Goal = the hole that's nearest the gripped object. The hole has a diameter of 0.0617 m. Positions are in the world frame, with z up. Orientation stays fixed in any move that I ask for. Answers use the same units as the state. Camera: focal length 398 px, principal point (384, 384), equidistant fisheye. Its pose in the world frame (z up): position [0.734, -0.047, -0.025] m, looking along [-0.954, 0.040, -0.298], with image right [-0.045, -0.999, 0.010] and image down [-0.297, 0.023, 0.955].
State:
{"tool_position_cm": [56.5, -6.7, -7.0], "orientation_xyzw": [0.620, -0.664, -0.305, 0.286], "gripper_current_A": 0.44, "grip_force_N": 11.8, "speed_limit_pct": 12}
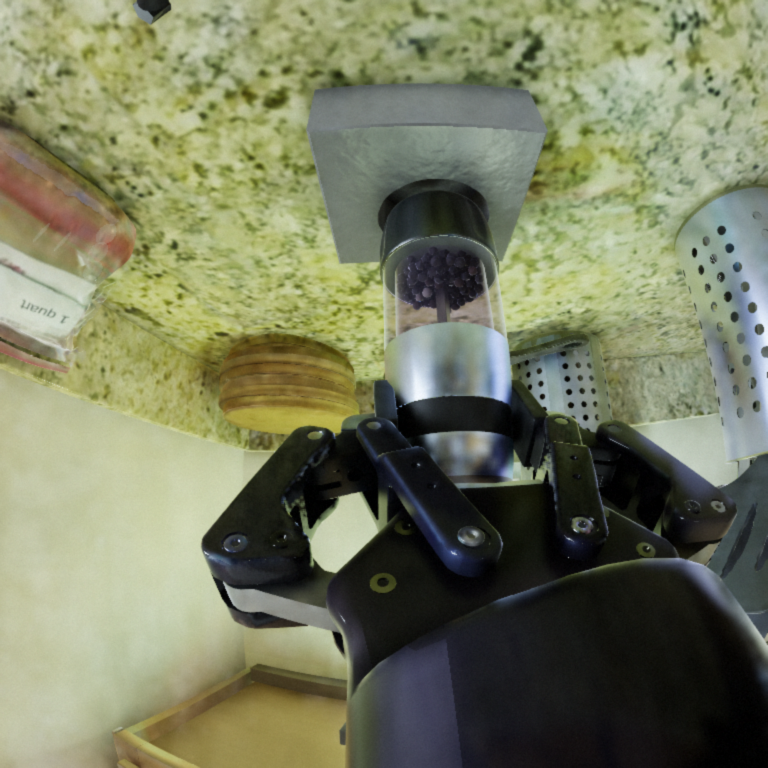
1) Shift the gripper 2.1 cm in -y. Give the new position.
[56.5, -8.8, -7.0]
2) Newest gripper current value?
0.44 A
